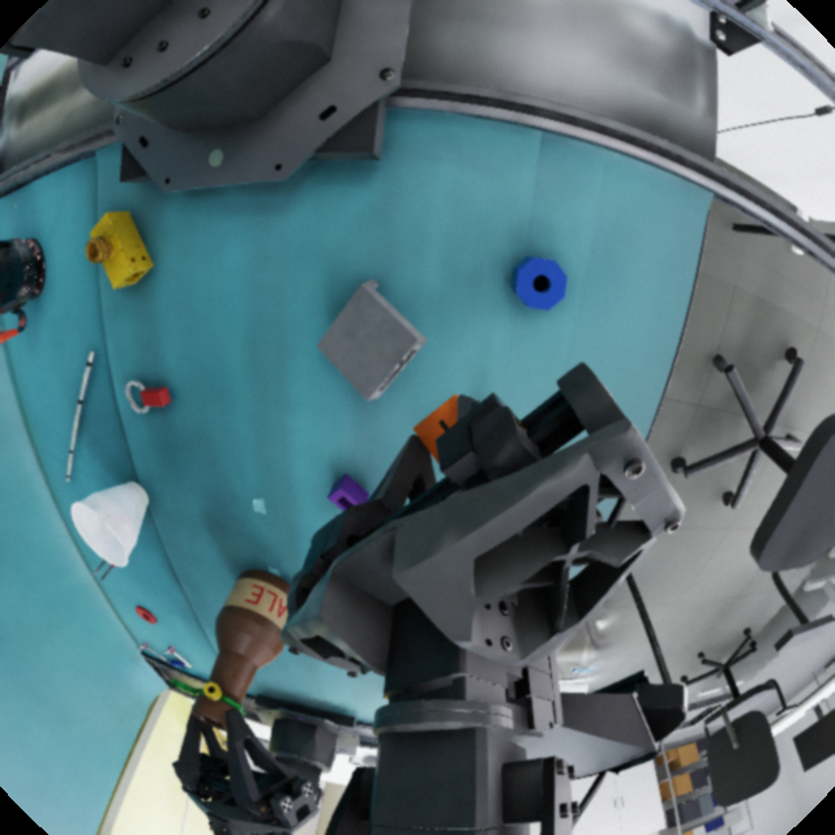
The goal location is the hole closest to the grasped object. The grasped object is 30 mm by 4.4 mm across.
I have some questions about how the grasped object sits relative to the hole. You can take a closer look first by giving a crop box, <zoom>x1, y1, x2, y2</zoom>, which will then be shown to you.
<zoom>360, 320, 510, 470</zoom>
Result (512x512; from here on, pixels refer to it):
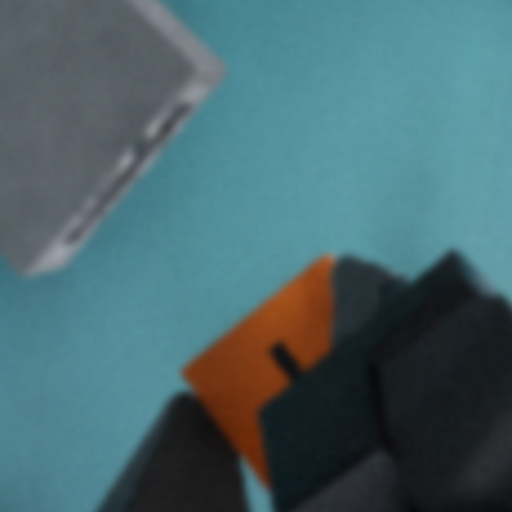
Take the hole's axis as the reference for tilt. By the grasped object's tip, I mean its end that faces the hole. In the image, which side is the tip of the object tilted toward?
Right
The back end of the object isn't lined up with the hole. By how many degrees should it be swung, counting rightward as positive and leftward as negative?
+6.8°
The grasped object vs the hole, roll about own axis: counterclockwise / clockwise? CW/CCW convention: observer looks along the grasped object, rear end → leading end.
clockwise
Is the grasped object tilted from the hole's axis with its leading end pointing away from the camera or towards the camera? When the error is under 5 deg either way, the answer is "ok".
ok
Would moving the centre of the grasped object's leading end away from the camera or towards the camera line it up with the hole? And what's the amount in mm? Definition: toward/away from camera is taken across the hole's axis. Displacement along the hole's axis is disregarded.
Unclear from this view: somewhere between 5.0 mm towards and 6.0 mm away. I'd look again from closer, or from another side.
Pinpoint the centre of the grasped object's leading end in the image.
(253, 312)
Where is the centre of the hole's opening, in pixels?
(126, 174)
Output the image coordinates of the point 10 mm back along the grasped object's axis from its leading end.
(292, 363)
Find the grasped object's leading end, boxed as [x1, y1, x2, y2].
[178, 253, 330, 371]
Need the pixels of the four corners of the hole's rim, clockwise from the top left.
(180, 103), (194, 102), (77, 241), (60, 245)
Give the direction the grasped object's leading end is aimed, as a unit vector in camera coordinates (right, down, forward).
[-0.59, -0.79, 0.14]
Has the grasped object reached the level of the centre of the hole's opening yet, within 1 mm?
no
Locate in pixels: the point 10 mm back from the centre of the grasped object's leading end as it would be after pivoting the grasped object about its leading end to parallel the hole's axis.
(297, 358)
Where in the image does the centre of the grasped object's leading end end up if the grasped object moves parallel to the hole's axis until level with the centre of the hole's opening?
(124, 177)
